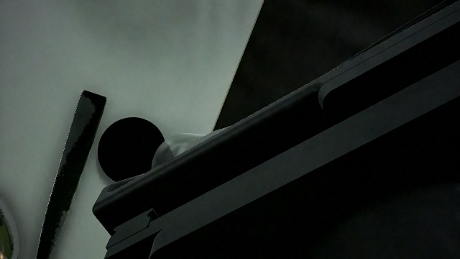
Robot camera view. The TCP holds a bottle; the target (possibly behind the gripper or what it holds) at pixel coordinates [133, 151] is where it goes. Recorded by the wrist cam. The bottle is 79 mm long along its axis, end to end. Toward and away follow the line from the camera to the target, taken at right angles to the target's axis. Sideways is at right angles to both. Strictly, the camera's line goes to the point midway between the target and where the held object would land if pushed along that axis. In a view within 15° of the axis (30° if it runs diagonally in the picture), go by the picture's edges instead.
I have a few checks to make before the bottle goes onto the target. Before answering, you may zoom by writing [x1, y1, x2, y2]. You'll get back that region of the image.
[30, 19, 270, 259]
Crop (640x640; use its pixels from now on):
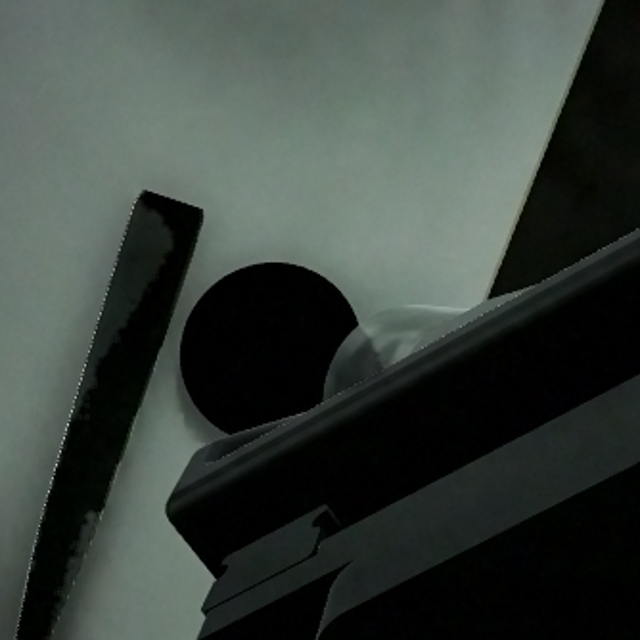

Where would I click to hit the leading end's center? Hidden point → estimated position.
(412, 398)

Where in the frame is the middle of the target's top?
(274, 353)

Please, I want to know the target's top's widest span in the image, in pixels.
186

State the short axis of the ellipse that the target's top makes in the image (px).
176

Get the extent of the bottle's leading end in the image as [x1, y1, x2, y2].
[323, 304, 495, 491]

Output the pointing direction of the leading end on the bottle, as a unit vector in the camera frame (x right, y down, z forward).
[-0.48, -0.03, 0.88]

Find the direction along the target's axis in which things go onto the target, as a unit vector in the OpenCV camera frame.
[-0.41, -0.09, 0.91]

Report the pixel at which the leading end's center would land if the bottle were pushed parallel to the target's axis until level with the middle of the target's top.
(377, 380)

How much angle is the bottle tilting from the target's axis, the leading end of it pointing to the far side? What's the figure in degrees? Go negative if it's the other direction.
-2

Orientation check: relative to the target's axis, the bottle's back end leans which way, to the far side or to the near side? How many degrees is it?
2 degrees to the far side

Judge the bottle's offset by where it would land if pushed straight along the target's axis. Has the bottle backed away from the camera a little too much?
Yes

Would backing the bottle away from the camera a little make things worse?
Yes
